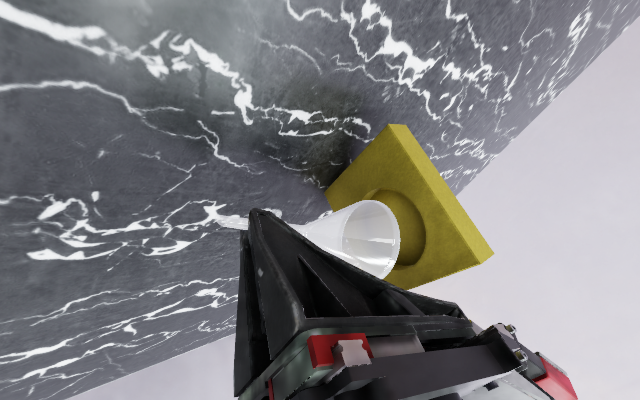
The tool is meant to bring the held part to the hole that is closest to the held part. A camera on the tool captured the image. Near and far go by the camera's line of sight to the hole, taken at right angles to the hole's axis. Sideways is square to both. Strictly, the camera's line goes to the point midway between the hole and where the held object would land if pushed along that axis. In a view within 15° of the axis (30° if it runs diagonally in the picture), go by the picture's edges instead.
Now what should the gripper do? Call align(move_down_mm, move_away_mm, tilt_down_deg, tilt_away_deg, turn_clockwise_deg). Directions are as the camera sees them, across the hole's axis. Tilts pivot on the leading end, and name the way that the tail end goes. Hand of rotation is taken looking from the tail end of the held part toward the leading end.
align(-3.1, -11.5, 19, 2, 0)
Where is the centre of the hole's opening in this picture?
[386, 229]
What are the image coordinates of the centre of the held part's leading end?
[367, 240]
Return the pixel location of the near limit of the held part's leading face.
[399, 229]
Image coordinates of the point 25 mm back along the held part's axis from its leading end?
[340, 237]
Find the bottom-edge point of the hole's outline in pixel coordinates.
[402, 270]
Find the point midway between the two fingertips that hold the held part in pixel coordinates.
[270, 220]
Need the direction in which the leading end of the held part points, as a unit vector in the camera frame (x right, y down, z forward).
[0.82, 0.18, 0.54]
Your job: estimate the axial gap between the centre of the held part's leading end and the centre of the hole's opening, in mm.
11.4 mm
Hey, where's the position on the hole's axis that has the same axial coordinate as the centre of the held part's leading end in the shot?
[376, 232]
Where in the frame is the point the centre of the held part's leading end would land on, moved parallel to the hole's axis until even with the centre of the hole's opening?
[376, 237]
